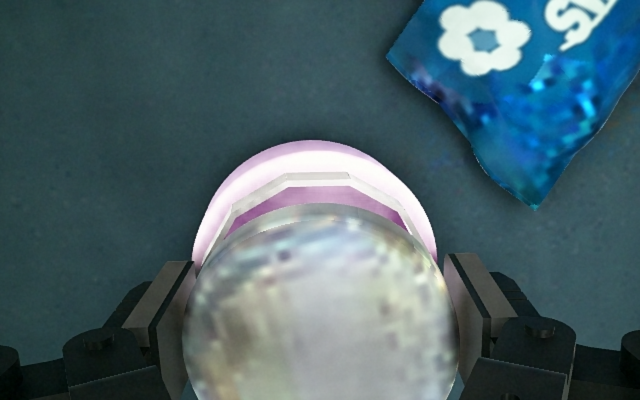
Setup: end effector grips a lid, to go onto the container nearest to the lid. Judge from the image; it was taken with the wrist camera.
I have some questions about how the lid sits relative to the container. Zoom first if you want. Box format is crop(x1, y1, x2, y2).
crop(130, 30, 500, 400)
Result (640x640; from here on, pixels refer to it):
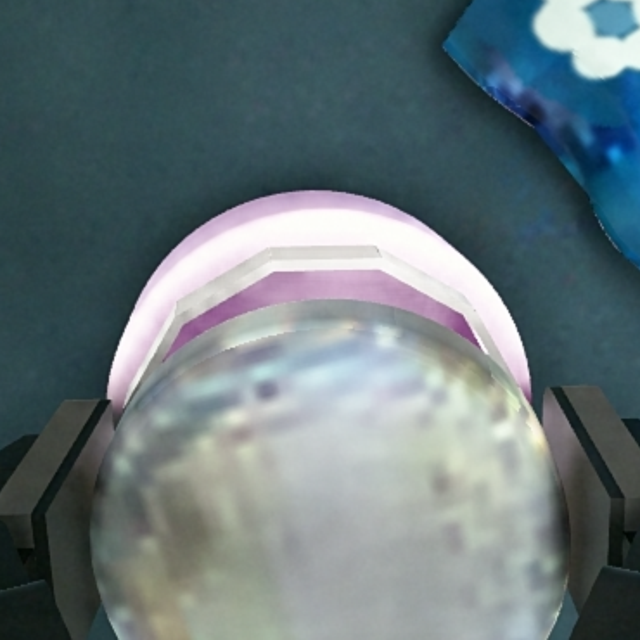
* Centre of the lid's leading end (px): [330, 517]
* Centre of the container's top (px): [327, 454]
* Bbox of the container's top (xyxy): [121, 257, 523, 633]
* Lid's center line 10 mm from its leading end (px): [330, 556]
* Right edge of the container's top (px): [525, 410]
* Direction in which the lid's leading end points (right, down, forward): [0.00, -0.29, 0.96]
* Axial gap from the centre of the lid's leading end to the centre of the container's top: 3.0 mm
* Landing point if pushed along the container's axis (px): [328, 506]
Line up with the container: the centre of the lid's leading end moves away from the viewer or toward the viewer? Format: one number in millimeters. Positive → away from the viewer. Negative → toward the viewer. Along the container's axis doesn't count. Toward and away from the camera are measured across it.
-7.4
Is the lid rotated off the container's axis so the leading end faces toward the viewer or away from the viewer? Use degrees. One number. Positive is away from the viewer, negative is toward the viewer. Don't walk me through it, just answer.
-1
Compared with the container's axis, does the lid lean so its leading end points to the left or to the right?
Right
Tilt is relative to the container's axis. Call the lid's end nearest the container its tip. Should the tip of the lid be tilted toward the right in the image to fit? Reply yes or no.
no
